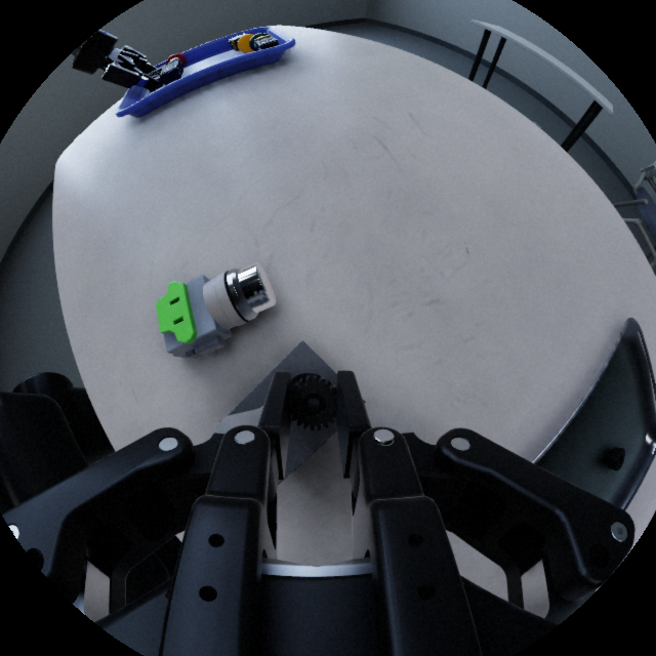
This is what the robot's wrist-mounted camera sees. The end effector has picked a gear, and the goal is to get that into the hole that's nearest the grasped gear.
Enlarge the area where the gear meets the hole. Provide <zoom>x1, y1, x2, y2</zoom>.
<zoom>270, 340, 380, 450</zoom>
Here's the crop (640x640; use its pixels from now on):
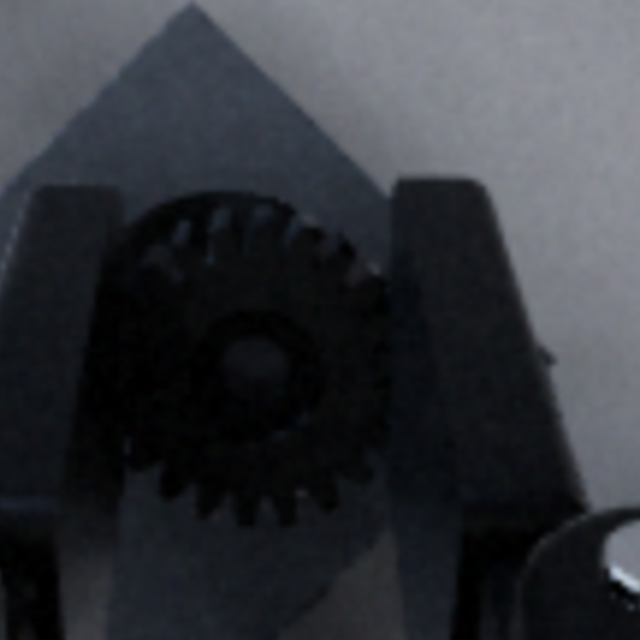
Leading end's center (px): [255, 347]
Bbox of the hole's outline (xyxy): [78, 190, 370, 482]
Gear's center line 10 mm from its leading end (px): [255, 371]
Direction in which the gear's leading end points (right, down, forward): [-0.05, 0.11, 0.99]
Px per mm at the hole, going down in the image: 12.6

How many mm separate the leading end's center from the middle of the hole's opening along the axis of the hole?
Unclear from nearly end-on: about 0 to 11 mm. A look from the side would settle it.
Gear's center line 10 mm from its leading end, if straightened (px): [243, 357]
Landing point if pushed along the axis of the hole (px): [261, 342]

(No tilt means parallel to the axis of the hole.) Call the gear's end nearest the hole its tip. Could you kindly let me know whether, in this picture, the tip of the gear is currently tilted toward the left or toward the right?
The tip is tilted toward the left.

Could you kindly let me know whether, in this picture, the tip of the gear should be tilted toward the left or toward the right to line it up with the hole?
The tip should be tilted toward the right.

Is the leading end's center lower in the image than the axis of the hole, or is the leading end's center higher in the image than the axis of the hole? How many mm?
Lower, 0.4 mm
